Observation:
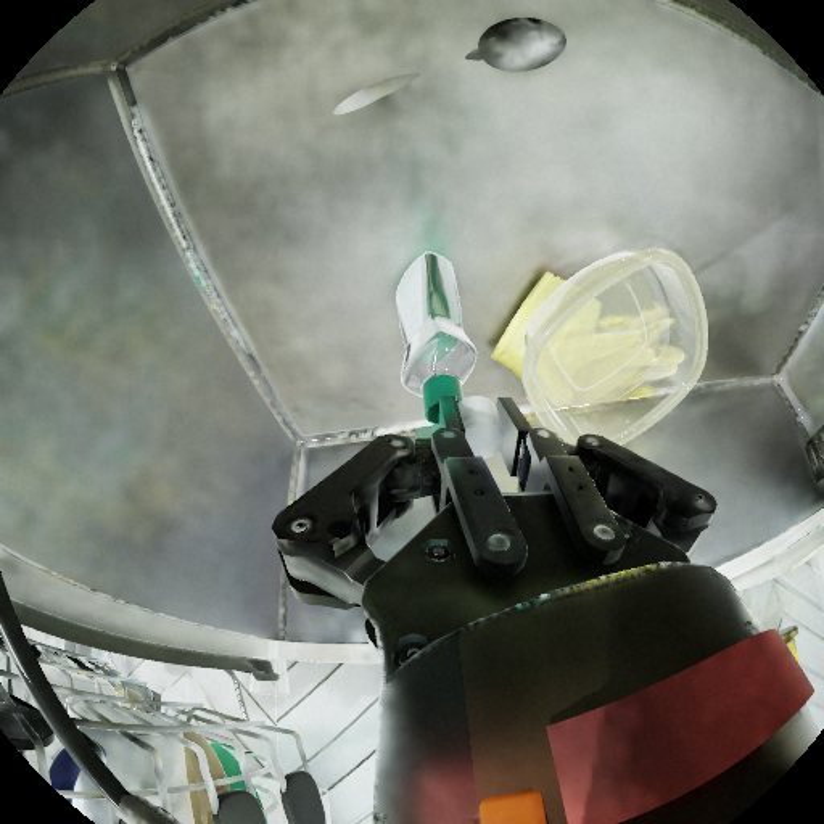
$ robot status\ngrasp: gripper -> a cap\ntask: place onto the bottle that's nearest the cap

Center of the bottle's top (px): (445, 413)
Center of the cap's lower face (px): (473, 415)
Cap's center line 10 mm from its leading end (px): (477, 429)
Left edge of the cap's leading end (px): (450, 420)
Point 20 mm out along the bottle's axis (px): (450, 448)
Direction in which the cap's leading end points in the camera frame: [-0.03, -0.63, 0.78]
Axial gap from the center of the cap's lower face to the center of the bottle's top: 4.9 mm
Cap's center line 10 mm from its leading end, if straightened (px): (477, 432)
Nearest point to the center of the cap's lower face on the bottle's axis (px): (446, 421)
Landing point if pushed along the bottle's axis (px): (472, 407)
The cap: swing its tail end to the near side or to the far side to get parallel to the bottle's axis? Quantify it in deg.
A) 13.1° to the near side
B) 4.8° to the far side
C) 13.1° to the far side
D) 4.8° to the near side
C
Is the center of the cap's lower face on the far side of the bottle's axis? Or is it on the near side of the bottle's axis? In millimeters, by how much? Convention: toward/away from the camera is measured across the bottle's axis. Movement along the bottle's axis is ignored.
Near side, 0.6 mm
